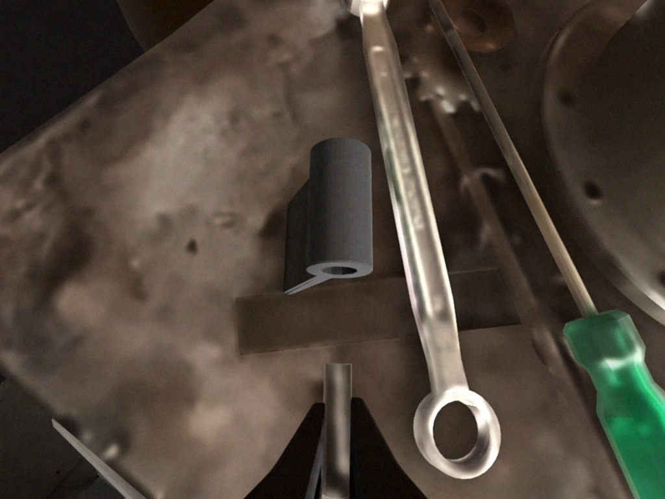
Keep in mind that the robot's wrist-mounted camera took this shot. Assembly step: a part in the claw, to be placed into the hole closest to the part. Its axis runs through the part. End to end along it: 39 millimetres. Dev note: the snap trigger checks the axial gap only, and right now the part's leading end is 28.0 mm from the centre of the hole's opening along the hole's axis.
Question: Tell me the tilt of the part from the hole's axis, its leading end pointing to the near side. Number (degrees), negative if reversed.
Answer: 2
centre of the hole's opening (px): [339, 270]
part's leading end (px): [337, 363]
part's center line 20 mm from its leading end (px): [337, 439]
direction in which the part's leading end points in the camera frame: [0.01, -0.96, 0.26]
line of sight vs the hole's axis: 76°
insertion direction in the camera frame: [0.01, -0.96, 0.29]
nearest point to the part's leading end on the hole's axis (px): [338, 363]
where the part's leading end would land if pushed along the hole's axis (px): [338, 269]
